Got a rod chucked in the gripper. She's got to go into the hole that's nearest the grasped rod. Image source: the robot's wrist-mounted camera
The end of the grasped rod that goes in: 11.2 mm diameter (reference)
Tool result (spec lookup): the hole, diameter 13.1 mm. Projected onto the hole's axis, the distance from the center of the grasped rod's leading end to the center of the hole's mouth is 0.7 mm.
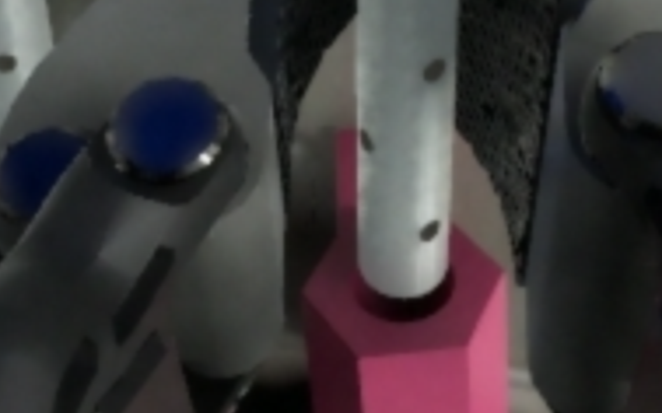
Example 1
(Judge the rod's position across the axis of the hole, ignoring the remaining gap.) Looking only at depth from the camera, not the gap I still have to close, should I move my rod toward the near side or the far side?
Toward the near side.
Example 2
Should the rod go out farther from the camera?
No
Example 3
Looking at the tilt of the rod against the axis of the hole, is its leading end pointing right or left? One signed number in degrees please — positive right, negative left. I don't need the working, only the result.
-3
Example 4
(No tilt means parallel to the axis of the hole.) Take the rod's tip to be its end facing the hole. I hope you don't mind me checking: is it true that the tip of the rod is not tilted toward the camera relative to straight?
Yes
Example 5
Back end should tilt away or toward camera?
away
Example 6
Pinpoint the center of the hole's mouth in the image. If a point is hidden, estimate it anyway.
(402, 280)
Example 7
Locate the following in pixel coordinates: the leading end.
(402, 264)
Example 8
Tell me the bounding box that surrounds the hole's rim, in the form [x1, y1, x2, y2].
[350, 240, 455, 322]
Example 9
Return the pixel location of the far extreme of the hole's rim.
(400, 241)
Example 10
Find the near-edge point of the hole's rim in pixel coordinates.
(405, 322)
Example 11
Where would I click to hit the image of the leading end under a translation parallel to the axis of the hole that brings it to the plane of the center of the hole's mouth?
(403, 268)
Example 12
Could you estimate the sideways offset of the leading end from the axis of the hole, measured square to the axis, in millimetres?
2 mm
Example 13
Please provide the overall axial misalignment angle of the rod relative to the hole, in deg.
4°
